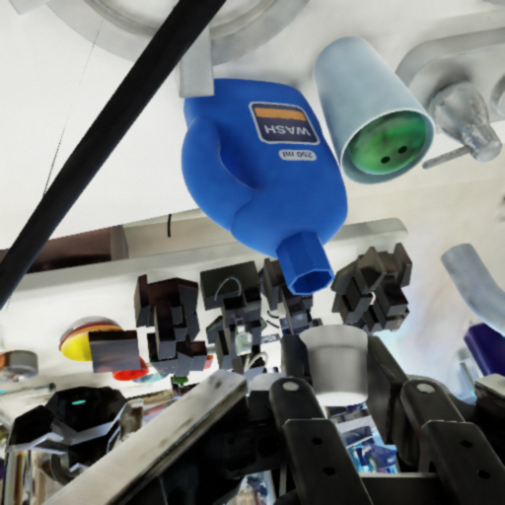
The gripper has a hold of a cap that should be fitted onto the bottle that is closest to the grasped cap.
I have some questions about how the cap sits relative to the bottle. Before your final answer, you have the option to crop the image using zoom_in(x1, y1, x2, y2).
zoom_in(210, 230, 390, 410)
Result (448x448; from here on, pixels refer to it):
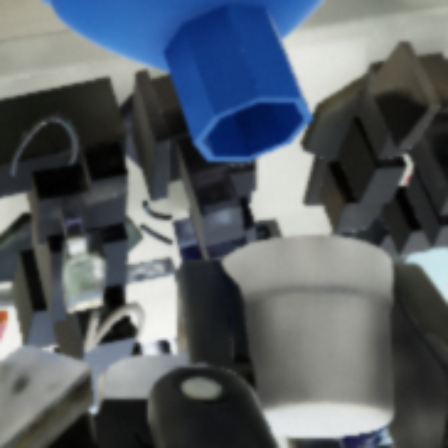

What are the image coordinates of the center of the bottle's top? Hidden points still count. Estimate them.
x=253, y=130

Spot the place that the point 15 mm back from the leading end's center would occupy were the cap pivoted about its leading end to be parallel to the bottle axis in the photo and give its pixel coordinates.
x=339, y=360

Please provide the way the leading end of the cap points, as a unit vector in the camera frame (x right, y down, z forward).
[0.03, -0.85, 0.52]

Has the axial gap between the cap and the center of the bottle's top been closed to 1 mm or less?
no

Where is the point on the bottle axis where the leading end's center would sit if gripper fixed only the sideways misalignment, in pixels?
x=303, y=265

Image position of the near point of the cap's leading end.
x=293, y=234

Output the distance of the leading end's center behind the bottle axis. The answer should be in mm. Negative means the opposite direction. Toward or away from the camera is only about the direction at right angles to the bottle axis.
0.2

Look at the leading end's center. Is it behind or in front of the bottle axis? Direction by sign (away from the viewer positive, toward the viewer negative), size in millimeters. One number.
0.2

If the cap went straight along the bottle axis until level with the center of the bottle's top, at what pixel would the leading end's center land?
x=254, y=130

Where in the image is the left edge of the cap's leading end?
x=221, y=272

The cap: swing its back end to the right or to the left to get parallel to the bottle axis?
right

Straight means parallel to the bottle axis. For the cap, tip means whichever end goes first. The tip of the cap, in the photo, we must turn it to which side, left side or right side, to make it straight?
left

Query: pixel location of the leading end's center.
x=304, y=265

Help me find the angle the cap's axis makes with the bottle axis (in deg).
15.2
